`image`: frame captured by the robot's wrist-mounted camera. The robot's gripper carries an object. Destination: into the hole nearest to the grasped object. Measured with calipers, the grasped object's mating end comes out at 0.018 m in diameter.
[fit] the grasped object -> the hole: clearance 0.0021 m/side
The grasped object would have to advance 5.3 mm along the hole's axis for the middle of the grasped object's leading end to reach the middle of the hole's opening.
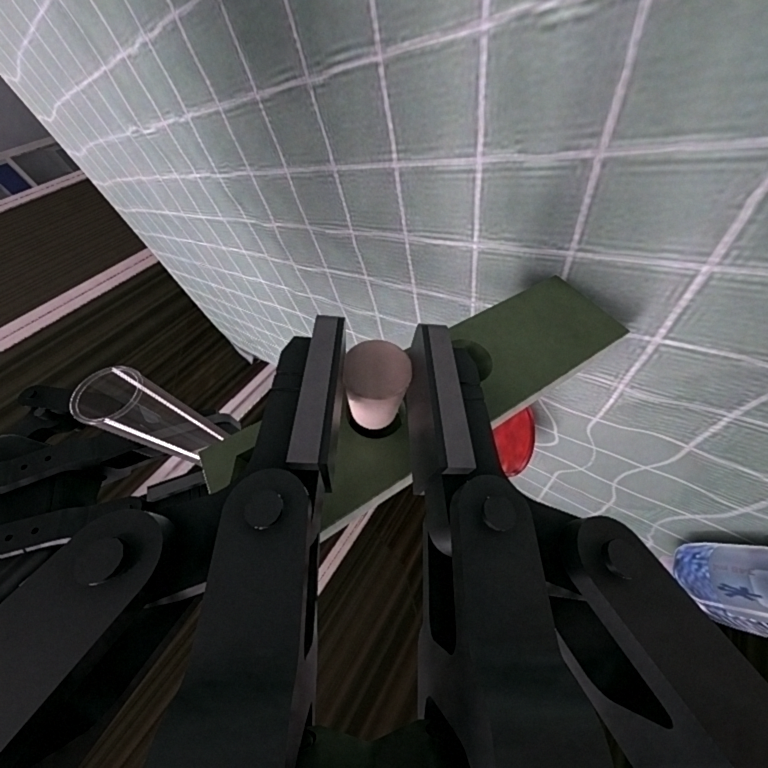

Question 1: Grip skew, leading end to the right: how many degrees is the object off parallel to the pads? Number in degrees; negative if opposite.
3
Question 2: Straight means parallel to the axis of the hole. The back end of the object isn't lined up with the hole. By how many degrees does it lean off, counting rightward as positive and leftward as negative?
+2°
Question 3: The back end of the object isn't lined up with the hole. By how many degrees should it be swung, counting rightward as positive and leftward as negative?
-2°
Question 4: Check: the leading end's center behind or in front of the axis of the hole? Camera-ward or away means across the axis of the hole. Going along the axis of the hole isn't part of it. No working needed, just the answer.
in front
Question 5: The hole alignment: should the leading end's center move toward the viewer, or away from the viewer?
away
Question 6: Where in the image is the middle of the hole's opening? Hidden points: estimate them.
(375, 409)
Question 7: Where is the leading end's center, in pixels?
(374, 408)
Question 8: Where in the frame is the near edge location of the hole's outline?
(375, 438)
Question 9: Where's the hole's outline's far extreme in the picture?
(375, 383)
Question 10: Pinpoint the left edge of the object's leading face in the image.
(351, 408)
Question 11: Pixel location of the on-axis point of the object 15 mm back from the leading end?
(375, 387)
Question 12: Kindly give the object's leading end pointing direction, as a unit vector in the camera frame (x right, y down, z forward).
[-0.06, 0.49, 0.87]
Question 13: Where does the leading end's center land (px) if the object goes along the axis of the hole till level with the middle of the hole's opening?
(374, 414)
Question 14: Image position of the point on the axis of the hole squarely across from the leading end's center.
(375, 403)
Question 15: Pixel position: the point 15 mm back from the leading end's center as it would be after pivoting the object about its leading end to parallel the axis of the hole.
(373, 388)
